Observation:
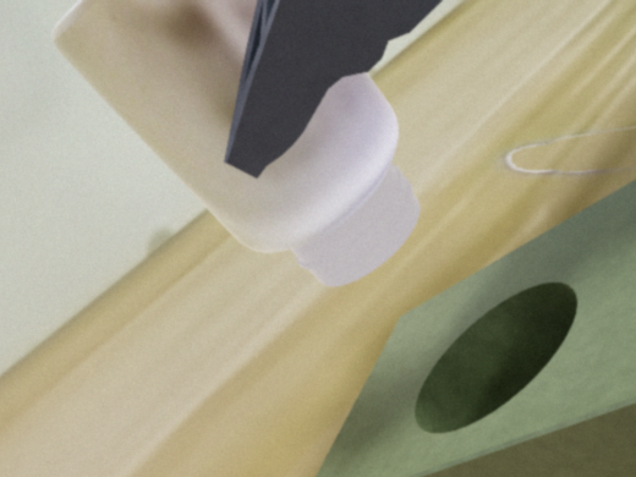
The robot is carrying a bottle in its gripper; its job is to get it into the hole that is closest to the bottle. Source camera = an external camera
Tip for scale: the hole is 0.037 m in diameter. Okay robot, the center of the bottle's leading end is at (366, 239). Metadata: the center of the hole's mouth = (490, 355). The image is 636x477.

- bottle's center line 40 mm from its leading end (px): (209, 50)
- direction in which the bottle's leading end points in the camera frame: [0.61, 0.63, 0.49]
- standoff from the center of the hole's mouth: 31.7 mm
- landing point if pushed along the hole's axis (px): (485, 361)
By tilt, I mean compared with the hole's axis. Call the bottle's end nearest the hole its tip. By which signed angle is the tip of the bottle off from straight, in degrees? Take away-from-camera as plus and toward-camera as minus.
+15°
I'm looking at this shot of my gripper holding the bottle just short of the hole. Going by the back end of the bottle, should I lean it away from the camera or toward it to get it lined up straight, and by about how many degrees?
Away from the camera, 15°
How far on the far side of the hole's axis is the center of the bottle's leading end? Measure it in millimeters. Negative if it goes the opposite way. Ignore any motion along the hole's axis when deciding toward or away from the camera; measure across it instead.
-0.3
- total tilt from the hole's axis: 15°
